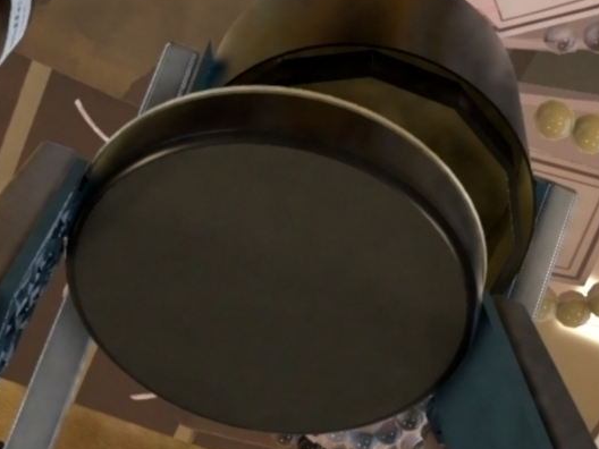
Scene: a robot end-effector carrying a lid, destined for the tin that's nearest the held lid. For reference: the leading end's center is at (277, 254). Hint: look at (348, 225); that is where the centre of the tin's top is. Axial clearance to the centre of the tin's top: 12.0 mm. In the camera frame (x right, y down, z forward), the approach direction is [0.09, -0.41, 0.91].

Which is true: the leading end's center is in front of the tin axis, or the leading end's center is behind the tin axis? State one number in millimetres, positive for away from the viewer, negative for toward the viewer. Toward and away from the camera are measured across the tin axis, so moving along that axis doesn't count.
-0.1

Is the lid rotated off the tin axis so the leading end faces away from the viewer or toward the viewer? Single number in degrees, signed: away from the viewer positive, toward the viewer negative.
-9

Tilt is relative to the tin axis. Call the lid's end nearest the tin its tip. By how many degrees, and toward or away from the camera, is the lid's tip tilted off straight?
9 degrees, toward the camera.

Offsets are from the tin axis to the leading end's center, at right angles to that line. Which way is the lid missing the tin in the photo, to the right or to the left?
It's missing it to the left.

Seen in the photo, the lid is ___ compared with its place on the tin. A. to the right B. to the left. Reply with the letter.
B

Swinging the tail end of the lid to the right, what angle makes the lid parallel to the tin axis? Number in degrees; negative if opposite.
1

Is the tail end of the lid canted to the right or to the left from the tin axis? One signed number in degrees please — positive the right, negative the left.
-1

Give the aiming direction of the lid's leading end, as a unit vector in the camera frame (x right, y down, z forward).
[0.13, -0.54, 0.83]

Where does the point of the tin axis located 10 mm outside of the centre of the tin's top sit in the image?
(345, 258)

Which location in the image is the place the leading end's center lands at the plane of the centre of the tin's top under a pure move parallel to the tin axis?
(284, 215)
